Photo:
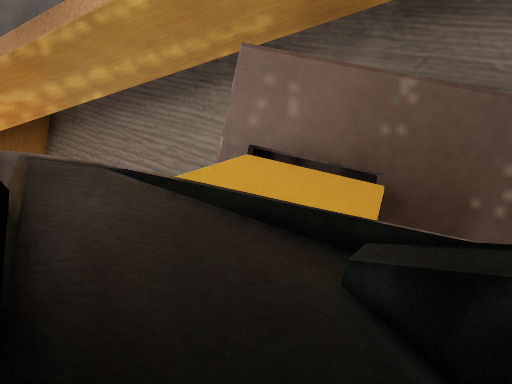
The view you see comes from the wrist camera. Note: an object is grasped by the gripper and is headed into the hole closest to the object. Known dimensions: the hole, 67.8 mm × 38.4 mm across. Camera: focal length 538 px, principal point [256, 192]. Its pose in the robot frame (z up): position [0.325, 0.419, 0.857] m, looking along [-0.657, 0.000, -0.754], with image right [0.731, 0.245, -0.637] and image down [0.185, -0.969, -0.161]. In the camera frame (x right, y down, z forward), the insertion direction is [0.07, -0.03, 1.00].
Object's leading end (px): [289, 290]
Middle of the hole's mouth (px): [292, 280]
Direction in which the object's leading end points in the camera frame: [0.27, -0.15, 0.95]
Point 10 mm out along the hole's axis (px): [292, 287]

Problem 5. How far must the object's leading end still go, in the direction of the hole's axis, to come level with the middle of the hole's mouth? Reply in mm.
Can't tell exactly from nearly end-on: probably 0 to 15 mm. A look from the side would settle it.
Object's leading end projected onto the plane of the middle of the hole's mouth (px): [289, 282]

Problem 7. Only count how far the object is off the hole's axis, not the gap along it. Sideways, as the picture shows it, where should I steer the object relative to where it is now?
Further right

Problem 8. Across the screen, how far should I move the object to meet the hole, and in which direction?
1 mm to the right

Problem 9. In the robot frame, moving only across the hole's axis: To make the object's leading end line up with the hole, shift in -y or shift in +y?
+y

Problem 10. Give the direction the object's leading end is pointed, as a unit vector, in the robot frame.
[-0.45, 0.21, -0.87]

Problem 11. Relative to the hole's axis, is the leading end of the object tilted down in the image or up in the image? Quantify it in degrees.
7° up

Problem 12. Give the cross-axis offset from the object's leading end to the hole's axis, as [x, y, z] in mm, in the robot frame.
[0.5, 0.8, -0.3]

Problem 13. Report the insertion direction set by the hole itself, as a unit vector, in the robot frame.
[-0.61, 0.04, -0.79]

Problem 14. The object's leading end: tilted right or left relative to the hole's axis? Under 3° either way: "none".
Right

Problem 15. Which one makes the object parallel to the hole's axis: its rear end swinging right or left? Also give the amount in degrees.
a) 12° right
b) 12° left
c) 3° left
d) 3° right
a

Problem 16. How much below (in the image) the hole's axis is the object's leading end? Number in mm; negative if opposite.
1
